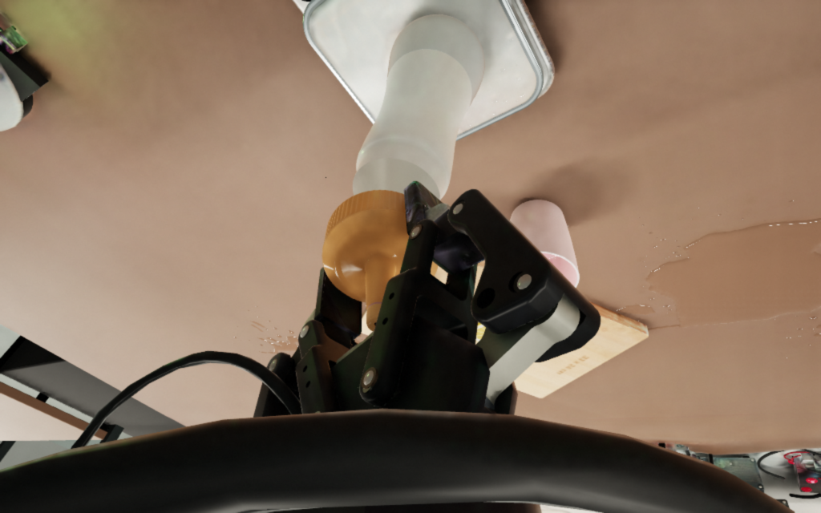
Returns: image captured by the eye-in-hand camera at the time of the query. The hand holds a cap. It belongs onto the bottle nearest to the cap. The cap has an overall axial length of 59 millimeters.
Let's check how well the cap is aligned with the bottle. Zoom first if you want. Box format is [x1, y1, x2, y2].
[230, 90, 560, 420]
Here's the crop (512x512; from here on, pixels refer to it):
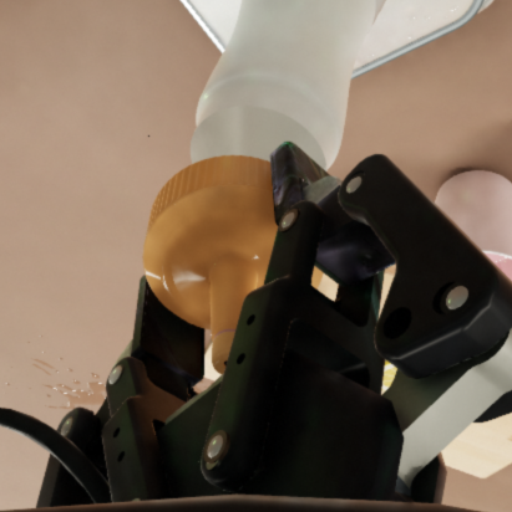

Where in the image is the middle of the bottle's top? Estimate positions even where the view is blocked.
(265, 138)

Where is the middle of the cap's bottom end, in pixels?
(235, 231)

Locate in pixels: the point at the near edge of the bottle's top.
(283, 81)

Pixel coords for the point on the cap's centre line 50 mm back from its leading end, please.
(230, 339)

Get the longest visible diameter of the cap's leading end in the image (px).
172 px

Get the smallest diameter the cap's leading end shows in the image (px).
143 px

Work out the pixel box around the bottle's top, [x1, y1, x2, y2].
[196, 77, 336, 191]

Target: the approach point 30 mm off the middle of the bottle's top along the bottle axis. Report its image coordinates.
(247, 196)

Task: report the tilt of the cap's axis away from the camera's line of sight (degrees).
32.9 deg

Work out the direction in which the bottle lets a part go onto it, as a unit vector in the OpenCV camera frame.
[0.18, -0.74, 0.65]

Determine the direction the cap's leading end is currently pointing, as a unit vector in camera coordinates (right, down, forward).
[-0.03, -0.57, 0.82]

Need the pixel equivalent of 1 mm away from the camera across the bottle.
2.2

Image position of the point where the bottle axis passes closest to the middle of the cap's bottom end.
(236, 229)

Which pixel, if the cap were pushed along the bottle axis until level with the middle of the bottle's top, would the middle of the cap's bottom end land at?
(264, 140)

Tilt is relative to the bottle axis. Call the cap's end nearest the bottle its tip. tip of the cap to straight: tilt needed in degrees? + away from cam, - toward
-16.3°

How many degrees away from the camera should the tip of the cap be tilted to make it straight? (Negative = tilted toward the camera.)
-16.3°

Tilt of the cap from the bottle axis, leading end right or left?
left

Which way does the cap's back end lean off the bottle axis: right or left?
right
